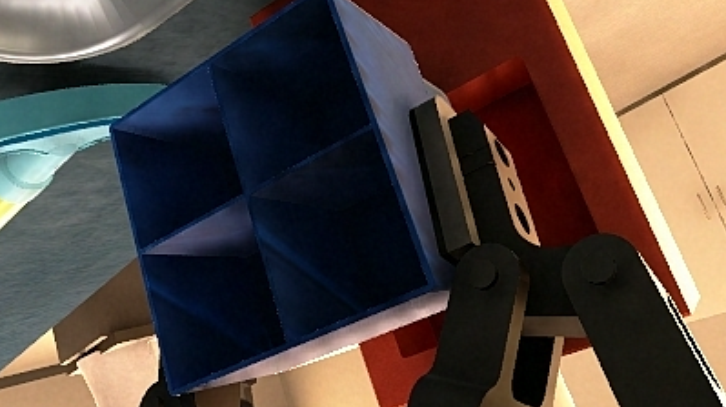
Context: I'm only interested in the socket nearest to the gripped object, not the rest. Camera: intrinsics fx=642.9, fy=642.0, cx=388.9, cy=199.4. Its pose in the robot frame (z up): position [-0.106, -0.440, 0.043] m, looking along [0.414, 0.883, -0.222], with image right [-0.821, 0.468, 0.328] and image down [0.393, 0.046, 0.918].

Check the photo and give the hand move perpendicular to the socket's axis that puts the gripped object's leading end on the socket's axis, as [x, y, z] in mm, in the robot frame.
[-18.9, 0.0, 5.9]
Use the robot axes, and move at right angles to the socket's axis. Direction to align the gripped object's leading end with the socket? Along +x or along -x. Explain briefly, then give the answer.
Move toward the bottom of the picture ≈ -2.9 mm, along [0.43, 0.00, 0.90]
Move to the far side ≈ -19.6 mm, along [0.90, 0.00, -0.43]
x: -2.9 × 0.43 + -19.6 × 0.9 = -18.9 mm
Answer: -x
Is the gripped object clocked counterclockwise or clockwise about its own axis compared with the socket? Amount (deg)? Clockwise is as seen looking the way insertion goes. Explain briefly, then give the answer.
Across its leading end, its midline runs from [351, 124] to [419, 319]
Matched to the socket, that would run from [352, 123] to [418, 320]
So it's rolled about 0°
Answer: 0 degrees
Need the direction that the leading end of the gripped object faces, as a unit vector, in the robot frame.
[0.03, 1.00, 0.05]
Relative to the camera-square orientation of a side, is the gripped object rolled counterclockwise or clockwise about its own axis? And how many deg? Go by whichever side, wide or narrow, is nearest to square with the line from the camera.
counterclockwise, 32 degrees
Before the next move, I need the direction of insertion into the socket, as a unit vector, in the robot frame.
[0.00, 1.00, 0.00]
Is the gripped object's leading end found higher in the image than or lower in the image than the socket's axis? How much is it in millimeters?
lower, 2.9 mm
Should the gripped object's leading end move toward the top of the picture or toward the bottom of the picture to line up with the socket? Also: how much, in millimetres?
up, 2.9 mm
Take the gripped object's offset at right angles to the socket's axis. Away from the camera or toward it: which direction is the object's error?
Away from the camera.
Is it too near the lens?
No
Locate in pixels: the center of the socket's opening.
[459, 211]
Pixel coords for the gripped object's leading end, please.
[383, 217]
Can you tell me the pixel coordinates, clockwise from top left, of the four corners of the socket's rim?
[331, 156], [520, 53], [620, 281], [402, 359]
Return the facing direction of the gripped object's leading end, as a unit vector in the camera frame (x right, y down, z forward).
[0.45, 0.10, 0.88]
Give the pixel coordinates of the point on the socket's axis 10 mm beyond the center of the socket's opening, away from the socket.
[445, 210]
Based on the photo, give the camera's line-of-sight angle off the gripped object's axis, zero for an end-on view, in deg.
28 degrees
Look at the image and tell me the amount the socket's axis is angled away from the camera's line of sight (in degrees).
22 degrees
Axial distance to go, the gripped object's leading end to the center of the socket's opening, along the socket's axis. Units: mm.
7.6 mm
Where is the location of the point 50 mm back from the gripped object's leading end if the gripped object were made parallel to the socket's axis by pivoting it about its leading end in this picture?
[271, 212]
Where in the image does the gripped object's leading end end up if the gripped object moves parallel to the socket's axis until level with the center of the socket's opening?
[396, 218]
